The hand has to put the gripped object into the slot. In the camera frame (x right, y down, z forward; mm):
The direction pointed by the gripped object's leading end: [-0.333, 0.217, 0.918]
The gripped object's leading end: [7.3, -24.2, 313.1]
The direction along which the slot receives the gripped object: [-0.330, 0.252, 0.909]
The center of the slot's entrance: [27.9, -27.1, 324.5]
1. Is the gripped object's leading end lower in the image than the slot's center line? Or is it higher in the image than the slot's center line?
lower

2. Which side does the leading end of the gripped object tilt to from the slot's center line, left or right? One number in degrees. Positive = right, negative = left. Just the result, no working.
0

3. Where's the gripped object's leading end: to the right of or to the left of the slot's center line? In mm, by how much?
23 mm left

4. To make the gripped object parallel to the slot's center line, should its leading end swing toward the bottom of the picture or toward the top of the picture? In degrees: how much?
2° down
